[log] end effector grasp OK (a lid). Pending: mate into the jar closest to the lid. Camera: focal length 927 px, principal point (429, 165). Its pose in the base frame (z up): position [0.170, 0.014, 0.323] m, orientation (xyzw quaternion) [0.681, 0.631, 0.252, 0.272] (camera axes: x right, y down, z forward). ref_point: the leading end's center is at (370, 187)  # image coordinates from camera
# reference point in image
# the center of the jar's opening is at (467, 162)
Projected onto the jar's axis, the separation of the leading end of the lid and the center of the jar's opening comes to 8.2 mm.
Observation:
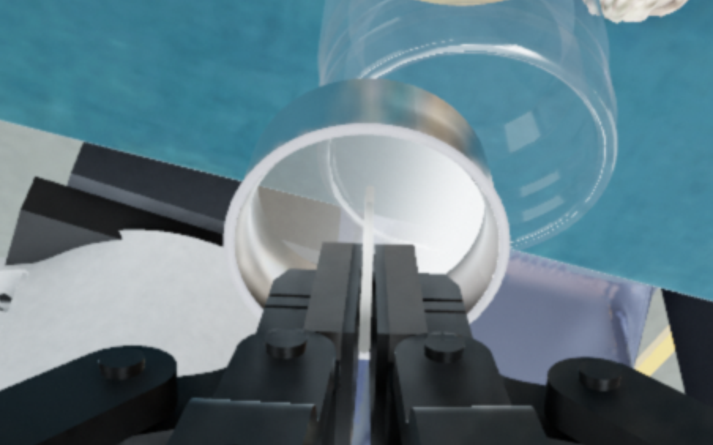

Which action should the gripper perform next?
Swing the lid's rear end 13 degrees away from the camera, pivoting on its leading end. Shift the lid 19.5 mm right. Then guide it straight in.
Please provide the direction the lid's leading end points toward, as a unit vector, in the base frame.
[0.23, -0.05, -0.97]
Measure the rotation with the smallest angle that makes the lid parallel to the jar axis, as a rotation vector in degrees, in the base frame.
[3, 13, 0]
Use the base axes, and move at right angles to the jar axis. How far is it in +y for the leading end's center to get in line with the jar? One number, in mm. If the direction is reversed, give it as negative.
19.3
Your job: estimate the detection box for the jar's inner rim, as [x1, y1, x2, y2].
[334, 54, 600, 250]
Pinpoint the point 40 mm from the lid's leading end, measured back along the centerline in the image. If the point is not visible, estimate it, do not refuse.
(365, 318)
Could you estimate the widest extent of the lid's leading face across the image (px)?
241 px
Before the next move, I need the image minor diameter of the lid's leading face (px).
204 px
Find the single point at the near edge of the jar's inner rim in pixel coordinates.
(473, 54)
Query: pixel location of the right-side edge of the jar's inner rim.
(600, 163)
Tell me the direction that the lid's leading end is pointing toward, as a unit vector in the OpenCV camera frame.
[-0.04, -0.50, 0.86]
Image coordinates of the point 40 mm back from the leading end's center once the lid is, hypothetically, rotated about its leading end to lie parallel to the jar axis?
(359, 357)
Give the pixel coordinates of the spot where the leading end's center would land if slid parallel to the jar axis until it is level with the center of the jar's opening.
(371, 158)
